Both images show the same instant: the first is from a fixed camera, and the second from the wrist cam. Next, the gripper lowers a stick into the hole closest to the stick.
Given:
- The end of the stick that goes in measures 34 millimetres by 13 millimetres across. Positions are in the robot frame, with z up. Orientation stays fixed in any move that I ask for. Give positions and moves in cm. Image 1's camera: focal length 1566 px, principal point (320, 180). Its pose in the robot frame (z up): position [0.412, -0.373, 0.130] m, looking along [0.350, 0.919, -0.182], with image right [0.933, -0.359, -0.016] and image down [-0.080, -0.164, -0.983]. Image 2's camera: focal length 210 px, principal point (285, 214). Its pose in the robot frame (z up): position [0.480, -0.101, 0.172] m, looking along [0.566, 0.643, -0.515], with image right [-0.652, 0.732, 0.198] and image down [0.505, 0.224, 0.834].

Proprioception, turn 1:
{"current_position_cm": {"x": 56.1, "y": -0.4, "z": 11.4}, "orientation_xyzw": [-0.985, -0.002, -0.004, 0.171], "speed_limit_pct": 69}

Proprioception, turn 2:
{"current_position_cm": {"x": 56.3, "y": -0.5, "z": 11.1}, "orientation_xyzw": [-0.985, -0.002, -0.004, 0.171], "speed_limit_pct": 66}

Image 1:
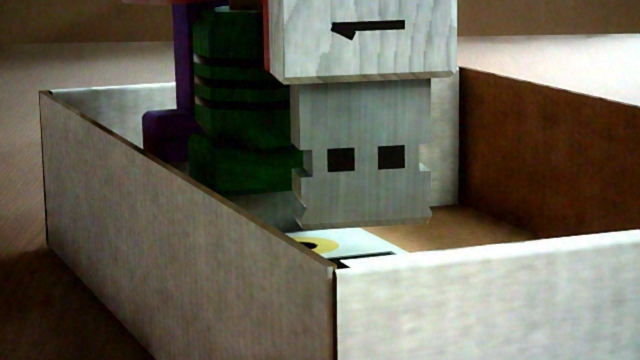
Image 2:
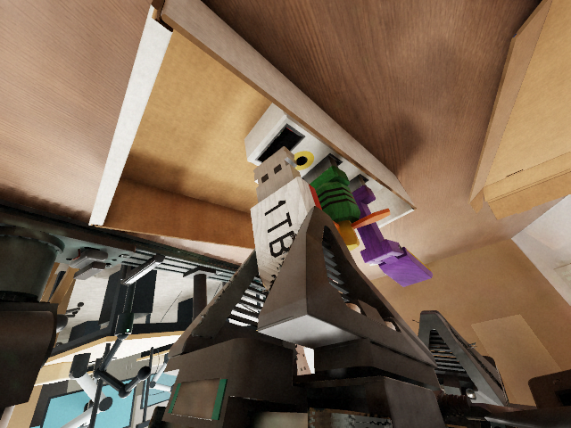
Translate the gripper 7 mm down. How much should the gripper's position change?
{"x": 0.0, "y": 0.0, "z": -0.7}

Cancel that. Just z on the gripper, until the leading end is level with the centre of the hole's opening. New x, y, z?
{"x": 56.3, "y": -0.5, "z": 9.9}
